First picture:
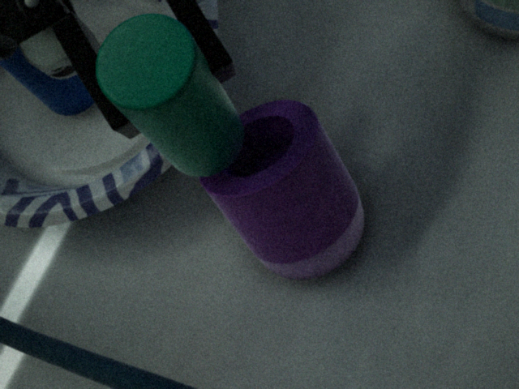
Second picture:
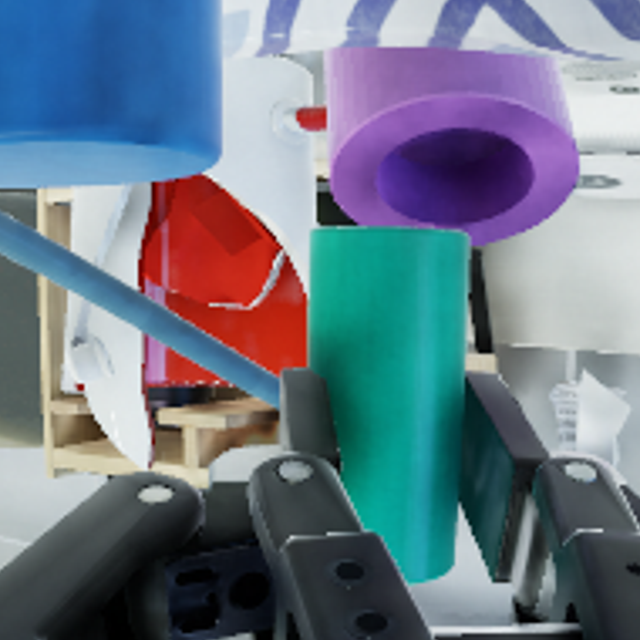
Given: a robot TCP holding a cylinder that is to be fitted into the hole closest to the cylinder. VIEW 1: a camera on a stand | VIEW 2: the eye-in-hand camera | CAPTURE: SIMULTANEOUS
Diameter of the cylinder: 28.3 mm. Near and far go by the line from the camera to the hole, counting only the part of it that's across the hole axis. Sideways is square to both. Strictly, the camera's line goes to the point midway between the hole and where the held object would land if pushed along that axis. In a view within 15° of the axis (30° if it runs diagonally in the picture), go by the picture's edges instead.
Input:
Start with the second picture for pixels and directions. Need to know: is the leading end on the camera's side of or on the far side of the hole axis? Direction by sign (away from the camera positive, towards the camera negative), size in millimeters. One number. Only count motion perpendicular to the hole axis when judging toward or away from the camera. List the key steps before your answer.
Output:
The second picture: leading end at (389, 229), hole at (455, 179)
The first picture: leading end at (204, 138), hole at (255, 145)
Let g be the gap along the axis, d the offset away from the second picture's camera, and s the offset to the right in the second picture
s ≈ -12.7 mm
In the second picture it looks 7.7 mm out along the axis: 0.79 g + 0.61 d + 0.03 s = 7.7
In the first picture it looks 11.7 mm out along the axis: 0.83 g - 0.55 d + 0.12 s = 11.7
Solving: g = 13.3 mm, d = -4.0 mm
Final answer: -4.0

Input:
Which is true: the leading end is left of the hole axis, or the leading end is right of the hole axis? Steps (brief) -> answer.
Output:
Leading end at (389, 229), hole at (455, 179)
Gap along the axis ≈ 13.2 mm
Pushed straight in, it lands at (385, 170)
Its miss has a component of 69.0 px left
Scale that way ≈ 5.43 px/mm
Offset = 69.0 / 5.43 = 12.7 mm
Final answer: Left

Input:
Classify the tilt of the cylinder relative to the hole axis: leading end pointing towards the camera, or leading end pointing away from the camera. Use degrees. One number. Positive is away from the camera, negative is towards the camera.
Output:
-32
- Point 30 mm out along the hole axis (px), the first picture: (214, 81)
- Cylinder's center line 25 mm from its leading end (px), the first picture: (183, 110)
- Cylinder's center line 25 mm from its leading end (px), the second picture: (386, 370)
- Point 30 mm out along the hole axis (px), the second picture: (469, 319)
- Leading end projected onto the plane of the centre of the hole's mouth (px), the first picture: (223, 164)
